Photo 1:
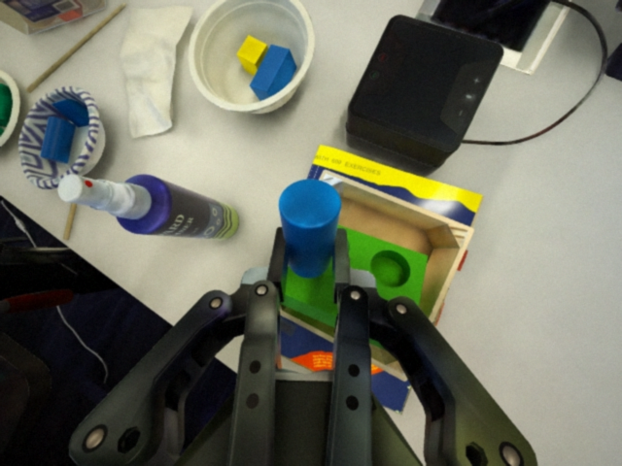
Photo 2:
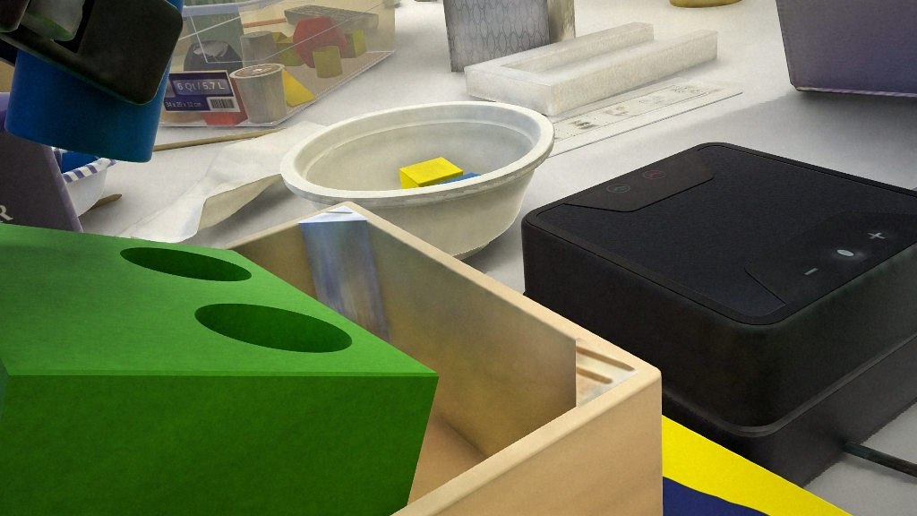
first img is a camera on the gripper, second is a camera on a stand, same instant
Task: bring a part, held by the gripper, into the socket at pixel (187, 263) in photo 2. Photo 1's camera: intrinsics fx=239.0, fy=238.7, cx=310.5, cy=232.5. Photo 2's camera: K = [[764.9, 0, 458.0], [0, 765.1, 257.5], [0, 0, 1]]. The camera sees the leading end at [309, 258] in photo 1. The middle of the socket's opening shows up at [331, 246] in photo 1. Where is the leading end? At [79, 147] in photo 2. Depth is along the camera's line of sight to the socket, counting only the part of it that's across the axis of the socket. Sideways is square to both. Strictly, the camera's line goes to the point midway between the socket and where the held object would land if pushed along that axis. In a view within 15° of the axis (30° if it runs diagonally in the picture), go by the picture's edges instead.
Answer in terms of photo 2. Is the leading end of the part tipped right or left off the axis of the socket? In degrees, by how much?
left, 1°
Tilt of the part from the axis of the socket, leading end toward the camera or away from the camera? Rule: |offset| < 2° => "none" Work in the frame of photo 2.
none
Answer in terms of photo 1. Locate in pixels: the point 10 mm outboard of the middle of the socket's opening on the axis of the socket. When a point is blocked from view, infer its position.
[331, 239]
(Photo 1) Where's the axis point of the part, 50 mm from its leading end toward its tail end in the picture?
[309, 213]
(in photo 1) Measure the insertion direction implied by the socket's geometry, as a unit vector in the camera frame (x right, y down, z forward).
[0.00, 0.52, 0.85]
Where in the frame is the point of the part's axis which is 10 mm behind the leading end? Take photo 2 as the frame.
[88, 102]
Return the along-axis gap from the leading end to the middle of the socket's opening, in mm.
22.1 mm
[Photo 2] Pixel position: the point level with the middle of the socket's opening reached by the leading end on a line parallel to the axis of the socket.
[62, 243]
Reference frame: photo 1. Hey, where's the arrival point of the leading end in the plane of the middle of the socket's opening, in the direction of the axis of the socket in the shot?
[309, 270]
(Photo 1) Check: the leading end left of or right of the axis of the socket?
left
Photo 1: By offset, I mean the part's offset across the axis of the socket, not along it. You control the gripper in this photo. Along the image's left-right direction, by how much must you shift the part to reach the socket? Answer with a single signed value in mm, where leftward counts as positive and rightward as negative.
-15.0 mm
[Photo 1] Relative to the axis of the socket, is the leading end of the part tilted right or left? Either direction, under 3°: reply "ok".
ok
